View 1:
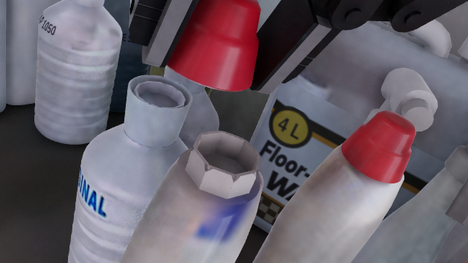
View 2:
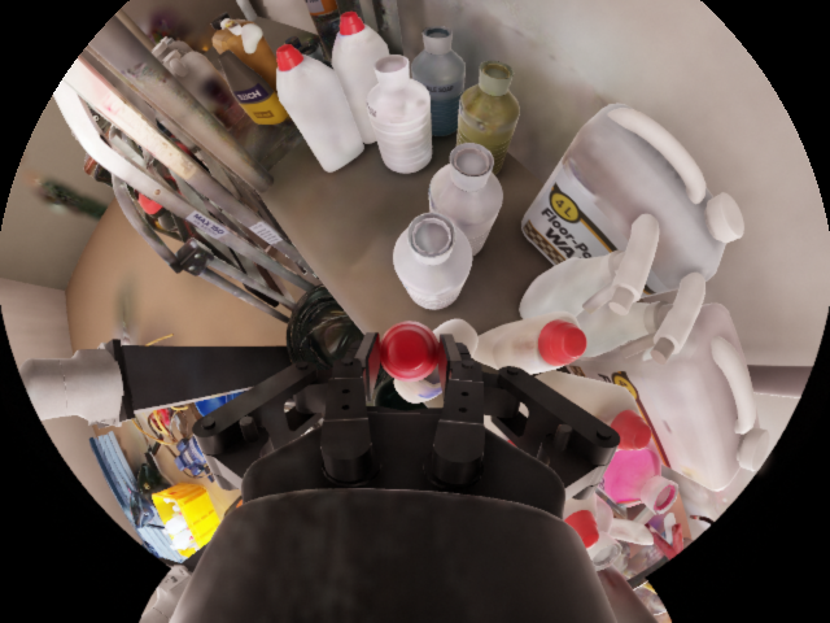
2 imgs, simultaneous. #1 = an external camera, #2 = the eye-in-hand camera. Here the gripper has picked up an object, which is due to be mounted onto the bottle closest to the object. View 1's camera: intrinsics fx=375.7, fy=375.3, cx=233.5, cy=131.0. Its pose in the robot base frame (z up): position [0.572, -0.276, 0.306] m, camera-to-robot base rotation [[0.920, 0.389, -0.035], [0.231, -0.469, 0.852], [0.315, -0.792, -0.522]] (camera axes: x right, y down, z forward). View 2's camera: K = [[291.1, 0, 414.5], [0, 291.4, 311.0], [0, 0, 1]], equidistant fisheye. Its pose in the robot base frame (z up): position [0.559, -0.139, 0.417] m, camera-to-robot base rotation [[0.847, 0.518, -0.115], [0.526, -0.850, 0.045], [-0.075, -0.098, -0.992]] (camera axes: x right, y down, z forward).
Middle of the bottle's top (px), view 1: x=227, y=151
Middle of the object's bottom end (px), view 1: x=205, y=68
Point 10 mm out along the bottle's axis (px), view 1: x=236, y=131
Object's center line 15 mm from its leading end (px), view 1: x=219, y=28
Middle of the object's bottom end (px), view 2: x=409, y=351
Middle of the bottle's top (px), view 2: x=434, y=367
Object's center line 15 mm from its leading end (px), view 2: x=408, y=351
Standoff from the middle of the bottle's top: 28 mm
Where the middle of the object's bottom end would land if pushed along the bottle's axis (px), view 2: x=413, y=349
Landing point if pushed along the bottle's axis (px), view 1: x=186, y=129

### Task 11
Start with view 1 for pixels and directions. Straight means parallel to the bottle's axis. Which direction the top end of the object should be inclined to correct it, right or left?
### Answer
It should be inclined to the left.

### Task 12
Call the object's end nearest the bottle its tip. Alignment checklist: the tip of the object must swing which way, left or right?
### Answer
right

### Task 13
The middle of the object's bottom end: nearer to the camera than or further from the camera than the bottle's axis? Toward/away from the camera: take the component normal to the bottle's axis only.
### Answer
Further

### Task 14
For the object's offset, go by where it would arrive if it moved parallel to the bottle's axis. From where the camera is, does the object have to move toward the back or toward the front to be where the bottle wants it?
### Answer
front

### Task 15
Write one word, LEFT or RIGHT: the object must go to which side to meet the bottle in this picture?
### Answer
RIGHT

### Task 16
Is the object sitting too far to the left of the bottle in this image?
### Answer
Yes

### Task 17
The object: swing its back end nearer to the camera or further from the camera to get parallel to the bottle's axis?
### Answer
Nearer

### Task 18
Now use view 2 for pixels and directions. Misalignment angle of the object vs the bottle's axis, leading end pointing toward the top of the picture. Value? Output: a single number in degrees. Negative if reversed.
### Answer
-3.0

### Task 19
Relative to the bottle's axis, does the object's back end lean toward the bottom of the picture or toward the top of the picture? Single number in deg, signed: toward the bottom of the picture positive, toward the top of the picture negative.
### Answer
-3.0
